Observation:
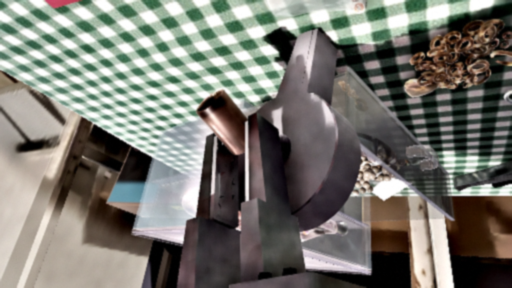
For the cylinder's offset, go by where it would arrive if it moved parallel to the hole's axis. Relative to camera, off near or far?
Far
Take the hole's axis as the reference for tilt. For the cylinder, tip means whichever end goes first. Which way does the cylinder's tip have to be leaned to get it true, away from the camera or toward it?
Away
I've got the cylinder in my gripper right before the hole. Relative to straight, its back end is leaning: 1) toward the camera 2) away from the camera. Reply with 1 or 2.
2
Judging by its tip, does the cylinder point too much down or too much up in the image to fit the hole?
down
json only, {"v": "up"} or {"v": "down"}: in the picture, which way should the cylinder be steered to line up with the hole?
{"v": "up"}
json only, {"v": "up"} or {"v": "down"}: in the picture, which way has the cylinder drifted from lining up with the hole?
{"v": "down"}
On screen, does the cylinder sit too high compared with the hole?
No
